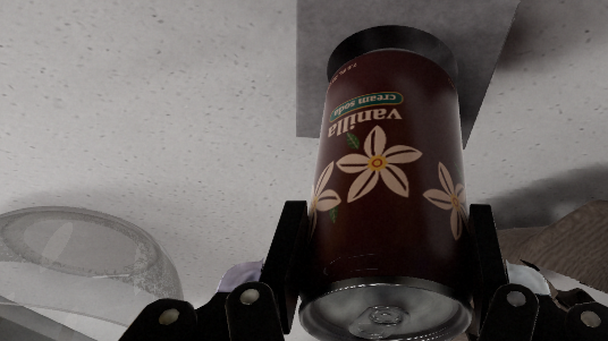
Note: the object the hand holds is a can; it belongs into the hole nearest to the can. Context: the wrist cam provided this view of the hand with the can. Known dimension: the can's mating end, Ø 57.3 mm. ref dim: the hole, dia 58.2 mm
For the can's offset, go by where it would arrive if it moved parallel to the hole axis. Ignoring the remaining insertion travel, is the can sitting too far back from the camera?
Yes.
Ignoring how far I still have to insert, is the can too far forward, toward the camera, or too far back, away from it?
It's too far back.
